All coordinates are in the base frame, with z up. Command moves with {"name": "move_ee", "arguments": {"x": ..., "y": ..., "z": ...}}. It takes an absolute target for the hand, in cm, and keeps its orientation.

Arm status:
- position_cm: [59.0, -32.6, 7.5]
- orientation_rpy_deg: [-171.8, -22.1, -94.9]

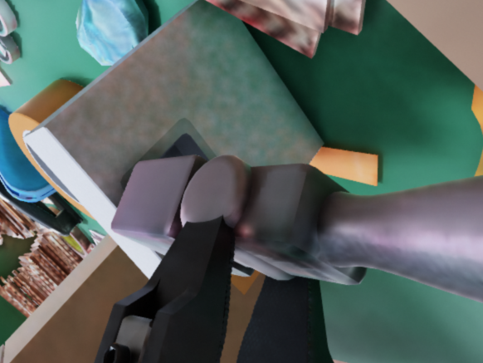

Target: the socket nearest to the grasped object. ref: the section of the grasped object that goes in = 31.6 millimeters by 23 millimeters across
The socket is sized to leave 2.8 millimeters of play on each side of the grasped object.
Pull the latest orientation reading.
[-171.8, -22.1, -94.9]
